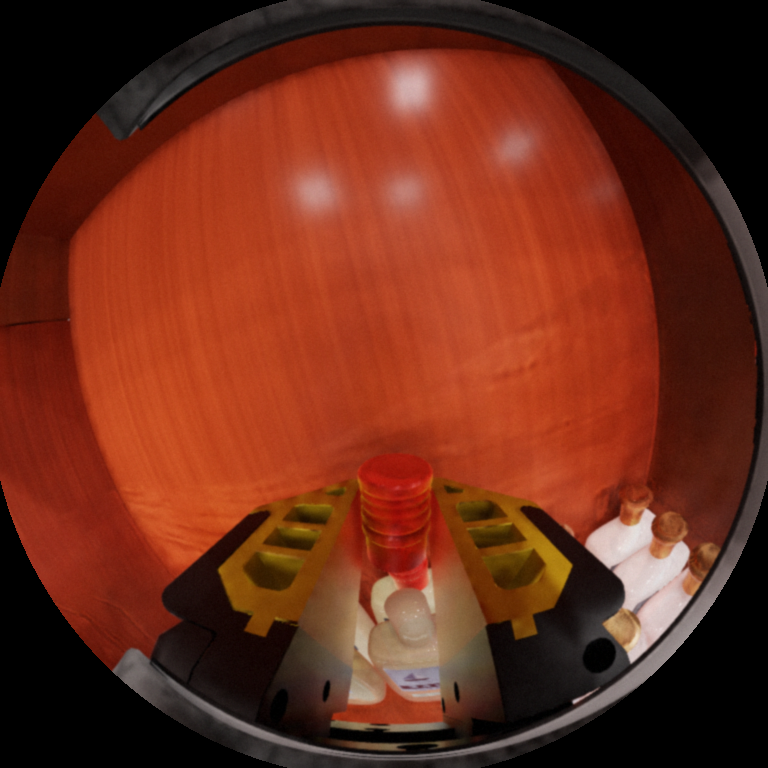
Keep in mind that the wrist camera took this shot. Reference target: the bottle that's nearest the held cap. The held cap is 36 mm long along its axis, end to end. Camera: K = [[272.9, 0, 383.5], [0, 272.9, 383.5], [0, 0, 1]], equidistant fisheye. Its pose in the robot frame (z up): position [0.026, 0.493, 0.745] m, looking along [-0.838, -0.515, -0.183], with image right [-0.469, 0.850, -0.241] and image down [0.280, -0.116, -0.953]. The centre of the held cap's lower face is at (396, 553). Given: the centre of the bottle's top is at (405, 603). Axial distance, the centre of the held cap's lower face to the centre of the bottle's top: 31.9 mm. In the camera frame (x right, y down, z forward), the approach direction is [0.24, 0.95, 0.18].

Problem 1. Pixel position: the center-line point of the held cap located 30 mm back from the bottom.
(395, 486)
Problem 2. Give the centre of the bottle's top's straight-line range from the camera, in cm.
12.8 cm
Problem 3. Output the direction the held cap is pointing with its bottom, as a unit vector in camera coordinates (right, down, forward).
[0.04, 0.98, 0.18]
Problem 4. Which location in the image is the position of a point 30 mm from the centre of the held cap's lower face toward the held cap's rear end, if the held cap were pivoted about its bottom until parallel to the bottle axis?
(375, 488)
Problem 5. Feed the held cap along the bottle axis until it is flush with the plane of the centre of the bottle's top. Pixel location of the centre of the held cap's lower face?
(412, 598)
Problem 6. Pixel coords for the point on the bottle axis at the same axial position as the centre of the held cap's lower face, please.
(387, 559)
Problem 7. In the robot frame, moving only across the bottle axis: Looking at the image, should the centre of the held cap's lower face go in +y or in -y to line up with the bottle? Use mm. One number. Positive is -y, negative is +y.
2
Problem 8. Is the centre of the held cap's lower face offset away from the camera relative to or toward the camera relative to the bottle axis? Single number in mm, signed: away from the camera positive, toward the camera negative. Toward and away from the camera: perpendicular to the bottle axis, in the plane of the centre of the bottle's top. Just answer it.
2
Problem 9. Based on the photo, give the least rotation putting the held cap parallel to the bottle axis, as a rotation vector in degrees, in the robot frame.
[10, 6, 0]
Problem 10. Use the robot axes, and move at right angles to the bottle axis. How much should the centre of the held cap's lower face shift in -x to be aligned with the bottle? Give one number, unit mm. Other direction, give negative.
-4
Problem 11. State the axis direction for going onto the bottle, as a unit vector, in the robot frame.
[0.00, 0.00, -1.00]
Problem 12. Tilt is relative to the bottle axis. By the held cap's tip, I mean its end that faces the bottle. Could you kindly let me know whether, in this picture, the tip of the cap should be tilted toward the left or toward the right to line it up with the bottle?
The tip should be tilted toward the right.
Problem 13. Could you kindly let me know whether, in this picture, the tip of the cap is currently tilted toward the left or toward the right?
The tip is tilted toward the left.
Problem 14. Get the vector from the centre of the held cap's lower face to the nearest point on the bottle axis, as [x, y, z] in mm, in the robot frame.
[3.8, -1.8, 0.0]
